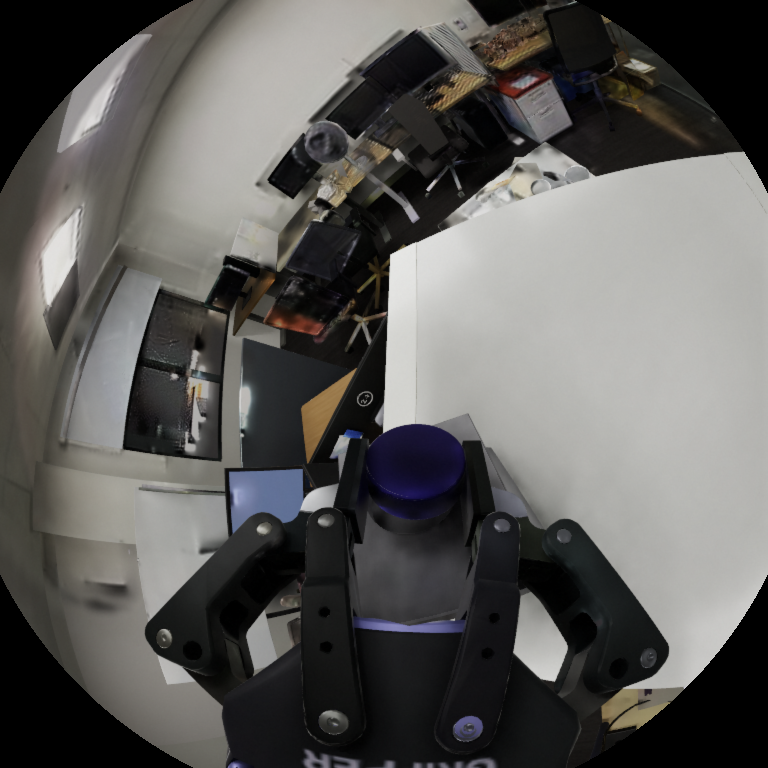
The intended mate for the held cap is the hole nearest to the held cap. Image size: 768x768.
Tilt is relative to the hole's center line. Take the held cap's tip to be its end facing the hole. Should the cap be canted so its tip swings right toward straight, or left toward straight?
Right

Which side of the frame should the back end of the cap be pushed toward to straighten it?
Left

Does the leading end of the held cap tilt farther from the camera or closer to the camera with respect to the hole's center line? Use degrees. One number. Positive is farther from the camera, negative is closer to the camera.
-0.6

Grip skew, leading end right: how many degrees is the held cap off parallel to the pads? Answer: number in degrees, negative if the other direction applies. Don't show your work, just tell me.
0.4

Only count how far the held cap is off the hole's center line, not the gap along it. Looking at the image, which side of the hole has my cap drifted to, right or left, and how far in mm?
Right, 4.1 mm
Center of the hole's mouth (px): (410, 491)
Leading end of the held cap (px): (415, 479)
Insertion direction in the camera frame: [0.28, 0.74, 0.62]
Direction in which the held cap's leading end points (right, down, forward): [0.06, 0.81, 0.59]
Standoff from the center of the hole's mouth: 8.9 mm
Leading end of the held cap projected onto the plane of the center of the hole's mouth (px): (419, 489)
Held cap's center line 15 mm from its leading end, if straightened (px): (407, 461)
